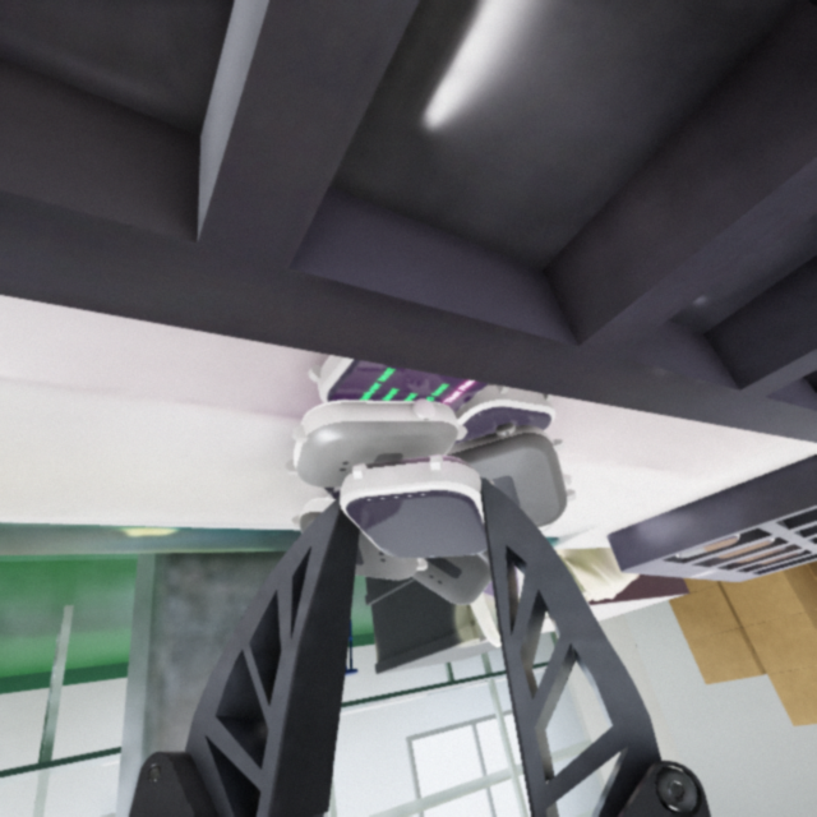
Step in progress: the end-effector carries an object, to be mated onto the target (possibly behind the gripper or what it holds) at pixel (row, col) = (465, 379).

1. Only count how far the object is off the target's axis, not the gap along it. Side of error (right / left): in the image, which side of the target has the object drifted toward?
Right

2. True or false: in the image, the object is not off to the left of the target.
True

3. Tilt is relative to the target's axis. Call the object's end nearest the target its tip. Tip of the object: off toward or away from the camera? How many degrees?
Away, 6°

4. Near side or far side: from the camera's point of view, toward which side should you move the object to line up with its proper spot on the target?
Near side

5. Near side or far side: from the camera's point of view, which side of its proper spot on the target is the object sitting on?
Far side

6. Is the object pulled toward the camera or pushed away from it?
pushed

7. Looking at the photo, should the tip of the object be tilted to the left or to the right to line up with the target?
To the left.
